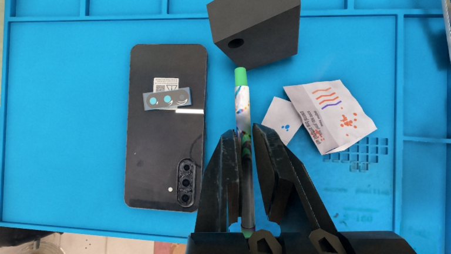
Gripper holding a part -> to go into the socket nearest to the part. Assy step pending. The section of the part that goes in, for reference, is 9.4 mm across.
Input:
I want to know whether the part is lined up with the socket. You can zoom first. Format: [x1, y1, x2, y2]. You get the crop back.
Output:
[170, 30, 270, 130]
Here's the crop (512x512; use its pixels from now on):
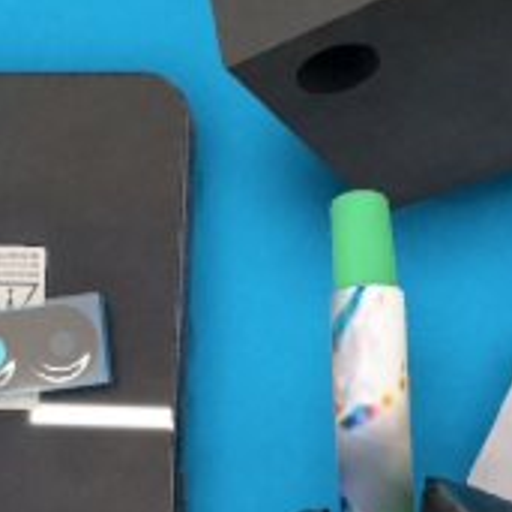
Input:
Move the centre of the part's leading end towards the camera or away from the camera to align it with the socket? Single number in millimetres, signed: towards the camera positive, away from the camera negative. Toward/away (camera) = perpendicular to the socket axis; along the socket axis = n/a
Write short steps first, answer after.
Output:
Leading end at (359,199), socket at (337,70)
Gap along the axis ≈ 15.6 mm
Pushed straight in, it lands at (336,78)
Its miss has a component of 7.5 px away from the camera
Scale that way ≈ 4.21 px/mm
Offset = 7.5 / 4.21 = 1.8 mm
Answer: 1.8
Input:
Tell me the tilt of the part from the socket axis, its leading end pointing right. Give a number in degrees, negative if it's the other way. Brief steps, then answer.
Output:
Leading end at (359,199)
30 mm back along its center line: (369,438)
If it were straight, that would be at (403,433)
The difference has a component of 34.8 px left
At about 8.06 px/mm, that's 34.8 / 8.06 = 4.3 mm
Its back end leans asin(4.3 / 30) = 8° that way, so its leading end points right
Answer: 8
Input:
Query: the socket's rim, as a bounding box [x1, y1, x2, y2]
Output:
[295, 43, 379, 94]
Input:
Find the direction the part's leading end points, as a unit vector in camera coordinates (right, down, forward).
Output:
[-0.04, -1.00, 0.01]
